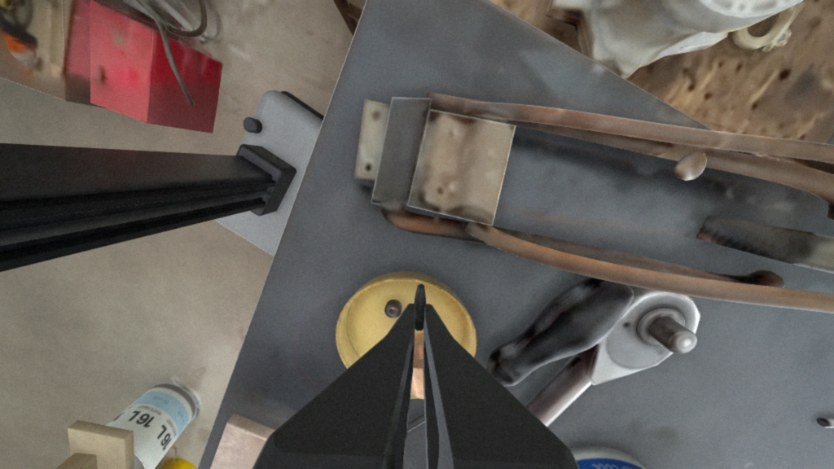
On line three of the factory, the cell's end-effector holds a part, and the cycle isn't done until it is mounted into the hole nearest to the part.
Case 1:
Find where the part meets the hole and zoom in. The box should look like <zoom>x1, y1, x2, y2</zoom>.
<zoom>340, 270, 460, 390</zoom>
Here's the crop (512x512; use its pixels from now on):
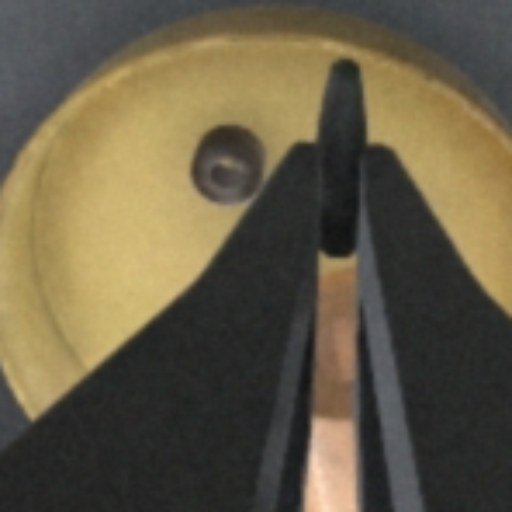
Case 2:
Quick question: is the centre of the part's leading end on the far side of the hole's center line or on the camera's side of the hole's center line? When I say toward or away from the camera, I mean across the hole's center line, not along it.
Camera's side
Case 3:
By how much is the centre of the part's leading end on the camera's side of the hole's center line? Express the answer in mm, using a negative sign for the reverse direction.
3.2
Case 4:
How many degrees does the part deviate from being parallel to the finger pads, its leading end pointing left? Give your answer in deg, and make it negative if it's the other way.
0
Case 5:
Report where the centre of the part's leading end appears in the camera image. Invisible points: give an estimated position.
(338, 242)
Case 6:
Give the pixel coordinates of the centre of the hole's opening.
(345, 348)
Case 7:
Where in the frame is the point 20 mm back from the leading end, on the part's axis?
(342, 96)
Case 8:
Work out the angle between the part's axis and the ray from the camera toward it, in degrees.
42 degrees
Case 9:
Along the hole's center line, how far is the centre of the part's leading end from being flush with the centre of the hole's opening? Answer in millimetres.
21.3 mm
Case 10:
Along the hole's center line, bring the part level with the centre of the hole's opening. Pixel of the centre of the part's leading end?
(359, 370)
